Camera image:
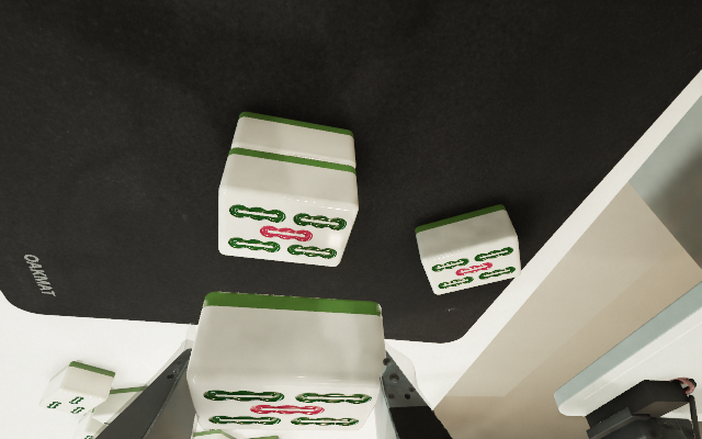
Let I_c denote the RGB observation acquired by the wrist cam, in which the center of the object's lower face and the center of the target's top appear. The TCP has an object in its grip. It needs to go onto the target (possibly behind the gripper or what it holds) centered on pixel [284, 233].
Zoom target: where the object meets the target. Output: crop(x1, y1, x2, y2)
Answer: crop(110, 49, 500, 439)
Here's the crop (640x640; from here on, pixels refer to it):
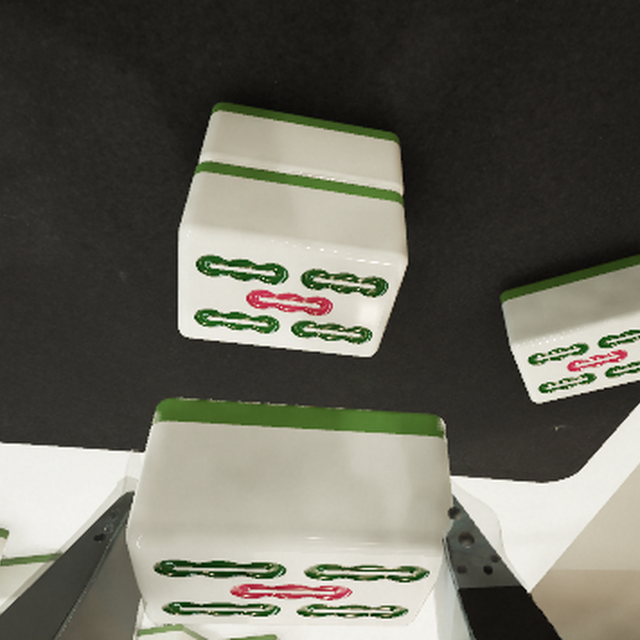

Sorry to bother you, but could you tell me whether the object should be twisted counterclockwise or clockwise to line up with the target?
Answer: Clockwise

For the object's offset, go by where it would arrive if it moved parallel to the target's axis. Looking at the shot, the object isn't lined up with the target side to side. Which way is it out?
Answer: Right

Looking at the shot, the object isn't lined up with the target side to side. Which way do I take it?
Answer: Left

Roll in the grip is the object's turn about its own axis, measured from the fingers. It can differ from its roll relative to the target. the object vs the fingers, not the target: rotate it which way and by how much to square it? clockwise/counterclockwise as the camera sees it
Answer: counterclockwise, 8.3°

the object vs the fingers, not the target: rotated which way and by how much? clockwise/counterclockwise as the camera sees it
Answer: clockwise, 8.3°
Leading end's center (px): (298,457)
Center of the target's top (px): (287,303)
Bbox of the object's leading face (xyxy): [156, 392, 447, 507]
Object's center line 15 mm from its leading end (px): (292,546)
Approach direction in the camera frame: [-0.04, -0.72, 0.69]
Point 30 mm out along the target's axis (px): (275,432)
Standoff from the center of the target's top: 35 mm
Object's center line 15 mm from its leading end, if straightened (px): (293,546)
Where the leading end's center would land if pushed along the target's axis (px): (308,303)
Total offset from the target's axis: 4 mm
